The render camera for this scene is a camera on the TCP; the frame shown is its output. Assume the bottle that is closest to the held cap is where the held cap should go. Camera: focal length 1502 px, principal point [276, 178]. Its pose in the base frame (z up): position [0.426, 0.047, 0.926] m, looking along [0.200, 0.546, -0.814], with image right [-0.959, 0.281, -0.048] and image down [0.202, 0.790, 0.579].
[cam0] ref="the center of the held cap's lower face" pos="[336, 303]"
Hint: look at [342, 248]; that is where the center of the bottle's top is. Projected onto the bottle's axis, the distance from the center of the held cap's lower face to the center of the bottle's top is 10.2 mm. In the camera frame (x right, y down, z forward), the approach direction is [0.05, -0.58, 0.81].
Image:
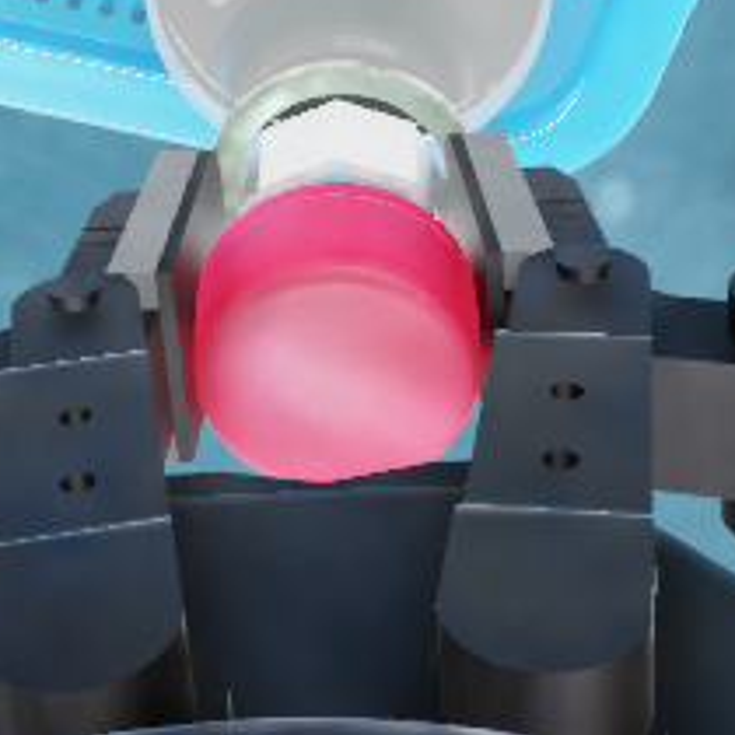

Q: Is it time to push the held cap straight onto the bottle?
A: Not yet. Swing the held cap's tail end 8° further from the camera, pivoting on its leading end. Then push it straight on.
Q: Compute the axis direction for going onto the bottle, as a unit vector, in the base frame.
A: [0.00, 0.00, -1.00]
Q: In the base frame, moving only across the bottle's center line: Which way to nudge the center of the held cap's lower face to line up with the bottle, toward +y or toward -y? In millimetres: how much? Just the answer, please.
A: +y, 0.4 mm
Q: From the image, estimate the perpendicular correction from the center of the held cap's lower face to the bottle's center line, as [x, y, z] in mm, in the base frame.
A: [-0.4, 0.4, 0.0]
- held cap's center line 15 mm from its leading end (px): [336, 381]
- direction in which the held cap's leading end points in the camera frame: [0.03, -0.46, 0.89]
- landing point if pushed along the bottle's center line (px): [337, 246]
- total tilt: 8°
